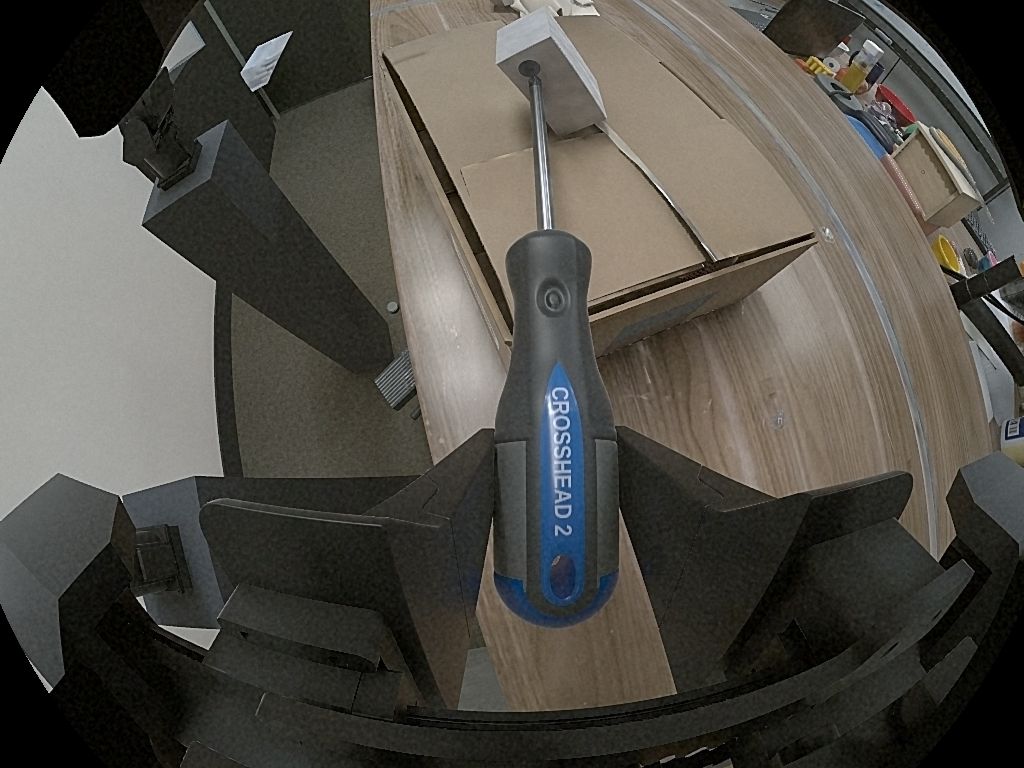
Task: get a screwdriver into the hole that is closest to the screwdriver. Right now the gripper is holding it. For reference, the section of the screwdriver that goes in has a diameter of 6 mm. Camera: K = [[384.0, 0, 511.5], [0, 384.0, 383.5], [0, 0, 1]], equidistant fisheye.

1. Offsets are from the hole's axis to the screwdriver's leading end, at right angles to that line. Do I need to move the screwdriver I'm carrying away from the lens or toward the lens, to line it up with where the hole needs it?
I need to move it toward the lens.
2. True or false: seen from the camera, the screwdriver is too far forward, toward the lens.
False
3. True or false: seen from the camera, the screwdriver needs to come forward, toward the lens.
True
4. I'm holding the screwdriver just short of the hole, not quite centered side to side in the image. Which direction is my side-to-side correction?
Leftward.
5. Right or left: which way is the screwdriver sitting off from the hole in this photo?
right
